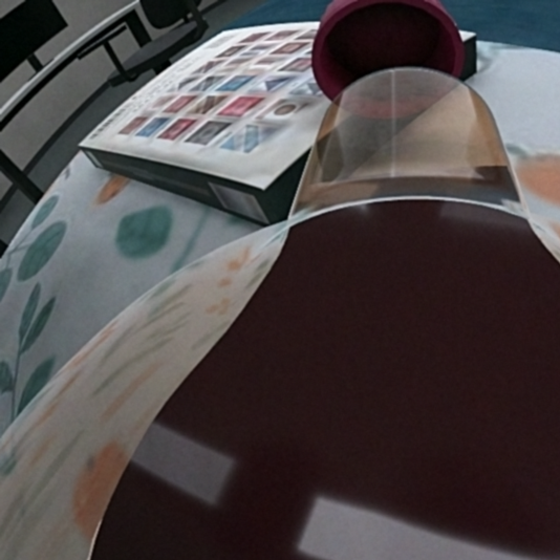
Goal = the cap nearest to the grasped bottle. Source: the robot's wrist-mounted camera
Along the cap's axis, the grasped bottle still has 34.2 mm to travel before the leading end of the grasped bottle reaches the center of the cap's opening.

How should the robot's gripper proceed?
Tilt the grasped bottle's rear end 3.8° to the right and 5.8° away from the viewer, pivoting on its leading end. Then slide it straight in.
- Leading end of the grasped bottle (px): (408, 147)
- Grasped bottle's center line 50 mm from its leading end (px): (422, 546)
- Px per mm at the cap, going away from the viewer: 4.1
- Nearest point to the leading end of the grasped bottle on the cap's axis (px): (405, 147)
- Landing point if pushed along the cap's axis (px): (390, 59)
